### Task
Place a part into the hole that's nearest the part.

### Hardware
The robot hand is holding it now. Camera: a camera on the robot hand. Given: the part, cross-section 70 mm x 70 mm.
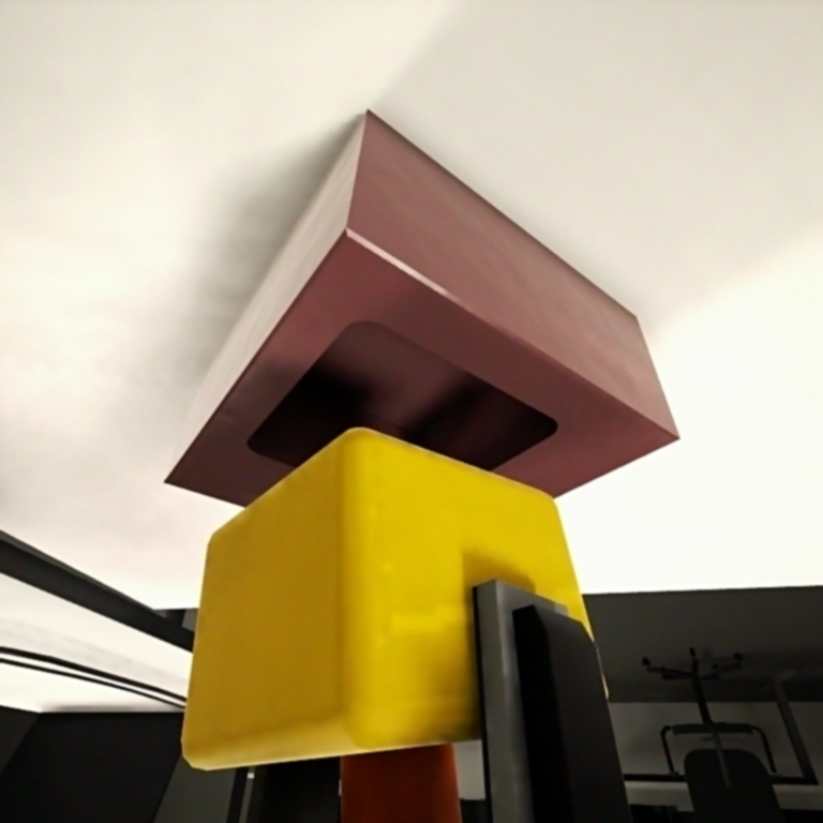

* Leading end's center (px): (381, 508)
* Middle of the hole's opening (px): (396, 437)
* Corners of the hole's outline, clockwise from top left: (358, 311), (567, 426), (419, 512), (240, 447)
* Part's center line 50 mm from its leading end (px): (395, 721)
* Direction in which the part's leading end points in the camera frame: [-0.09, -0.83, 0.55]
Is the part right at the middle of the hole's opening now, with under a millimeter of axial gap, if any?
No
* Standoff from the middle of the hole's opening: 26.0 mm
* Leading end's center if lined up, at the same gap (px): (392, 514)
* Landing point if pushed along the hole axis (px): (386, 431)
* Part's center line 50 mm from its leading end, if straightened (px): (367, 721)
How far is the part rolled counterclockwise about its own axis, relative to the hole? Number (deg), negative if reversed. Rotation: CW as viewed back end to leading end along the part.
-4.6
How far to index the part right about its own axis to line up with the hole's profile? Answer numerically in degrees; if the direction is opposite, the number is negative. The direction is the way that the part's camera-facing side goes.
-4.6
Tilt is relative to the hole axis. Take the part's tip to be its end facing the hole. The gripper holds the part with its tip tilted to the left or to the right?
The tip is tilted to the left.
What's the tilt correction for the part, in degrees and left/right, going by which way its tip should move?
7.0° right
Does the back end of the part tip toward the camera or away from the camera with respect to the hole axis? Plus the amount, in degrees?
Away, 3.7 degrees
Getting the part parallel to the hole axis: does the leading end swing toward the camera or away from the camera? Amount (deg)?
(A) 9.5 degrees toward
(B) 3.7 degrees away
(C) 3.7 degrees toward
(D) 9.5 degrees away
B
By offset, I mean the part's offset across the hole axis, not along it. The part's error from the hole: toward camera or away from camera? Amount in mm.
Toward camera, 3.2 mm.
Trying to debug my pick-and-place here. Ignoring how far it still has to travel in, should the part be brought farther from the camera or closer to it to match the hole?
Farther
